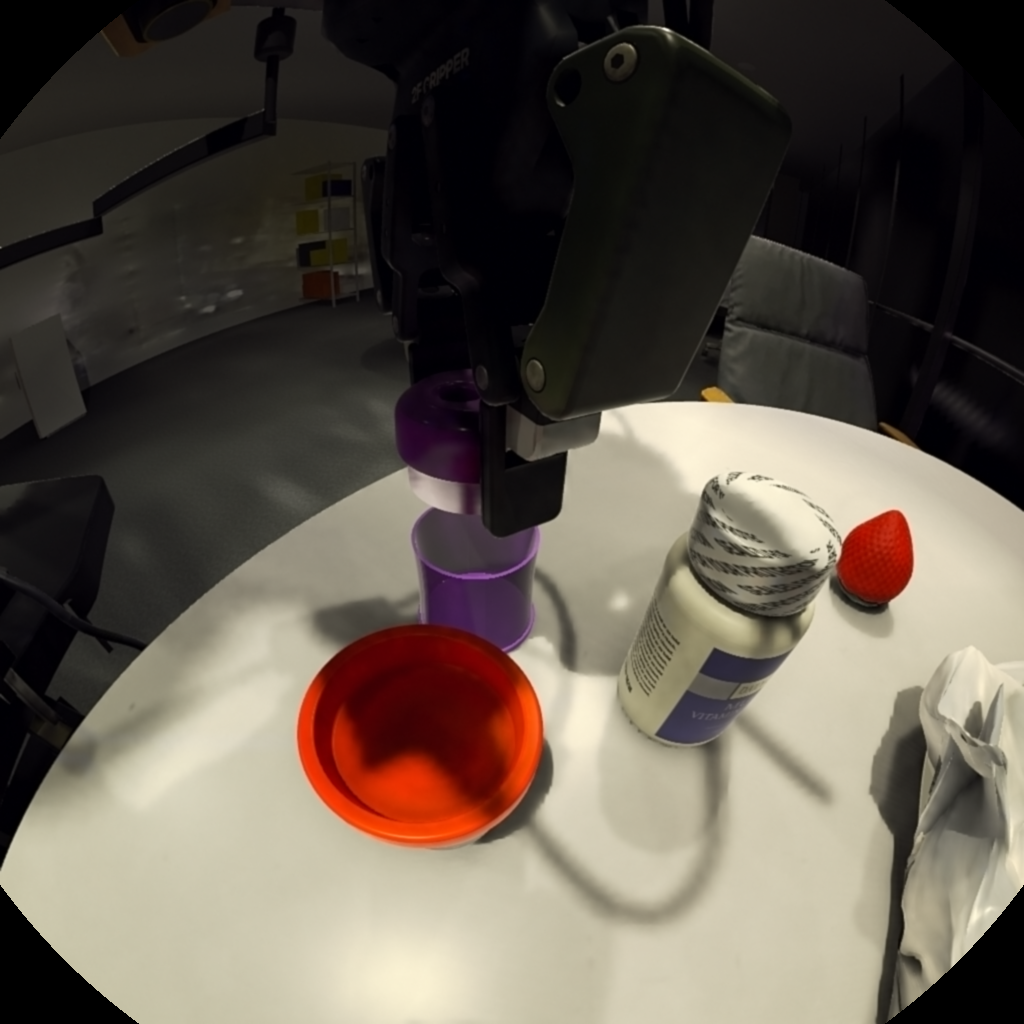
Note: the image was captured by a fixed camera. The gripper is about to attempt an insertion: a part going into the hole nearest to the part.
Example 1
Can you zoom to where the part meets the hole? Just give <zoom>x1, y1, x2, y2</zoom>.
<zoom>310, 340, 610, 640</zoom>
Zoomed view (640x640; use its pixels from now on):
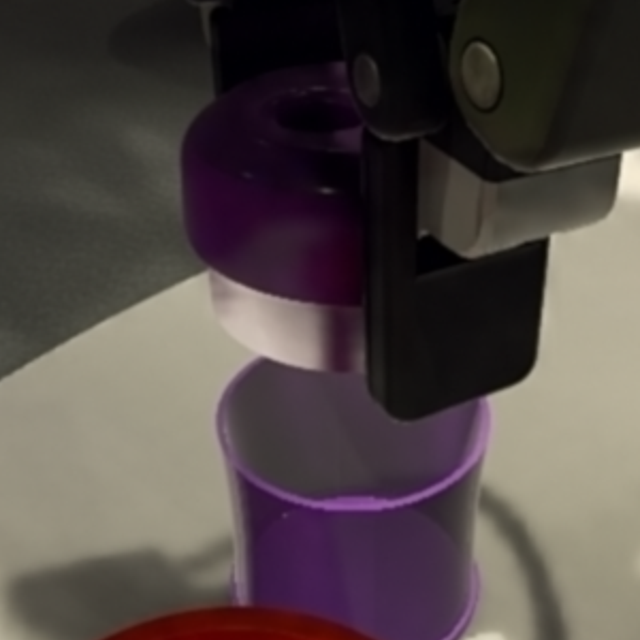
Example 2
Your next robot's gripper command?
It's lined up and straight, so push it straight in.
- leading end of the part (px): [350, 289]
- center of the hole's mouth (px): [353, 411]
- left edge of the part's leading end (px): [212, 287]
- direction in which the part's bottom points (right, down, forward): [-0.07, 0.80, 0.59]
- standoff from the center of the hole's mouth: 23 mm
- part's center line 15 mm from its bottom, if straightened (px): [351, 194]
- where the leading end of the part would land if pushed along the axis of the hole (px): [351, 413]
